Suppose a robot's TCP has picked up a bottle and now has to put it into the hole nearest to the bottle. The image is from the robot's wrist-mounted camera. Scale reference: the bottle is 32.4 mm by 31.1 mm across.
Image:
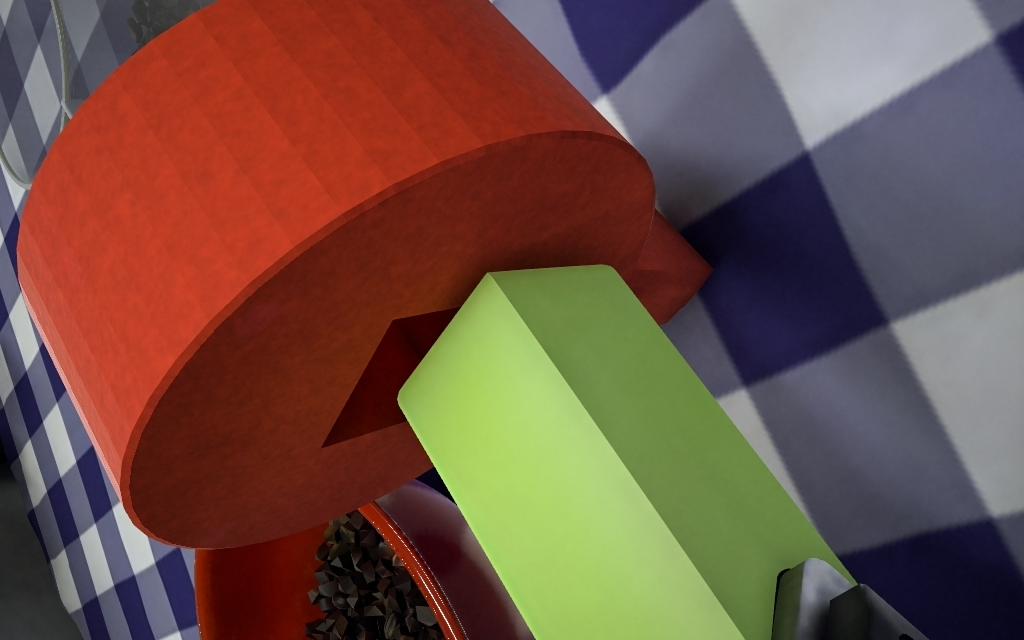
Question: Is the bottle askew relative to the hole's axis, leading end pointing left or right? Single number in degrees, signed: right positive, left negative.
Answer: 4

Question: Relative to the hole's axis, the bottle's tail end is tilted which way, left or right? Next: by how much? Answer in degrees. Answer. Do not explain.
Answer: Left, 4°

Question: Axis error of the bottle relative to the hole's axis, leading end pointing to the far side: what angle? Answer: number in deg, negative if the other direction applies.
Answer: 0

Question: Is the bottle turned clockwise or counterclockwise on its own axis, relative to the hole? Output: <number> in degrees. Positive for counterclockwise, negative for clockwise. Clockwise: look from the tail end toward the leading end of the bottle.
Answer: -3
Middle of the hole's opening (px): [427, 369]
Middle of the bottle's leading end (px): [499, 321]
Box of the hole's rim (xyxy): [319, 291, 533, 449]
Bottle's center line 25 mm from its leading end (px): [579, 439]
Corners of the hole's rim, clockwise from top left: [392, 320], [533, 291], [453, 405], [319, 449]
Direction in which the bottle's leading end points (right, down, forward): [-0.52, -0.76, 0.38]
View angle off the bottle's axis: 68°
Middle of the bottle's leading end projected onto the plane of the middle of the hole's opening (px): [495, 317]
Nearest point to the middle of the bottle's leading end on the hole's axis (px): [431, 374]
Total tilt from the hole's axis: 4°
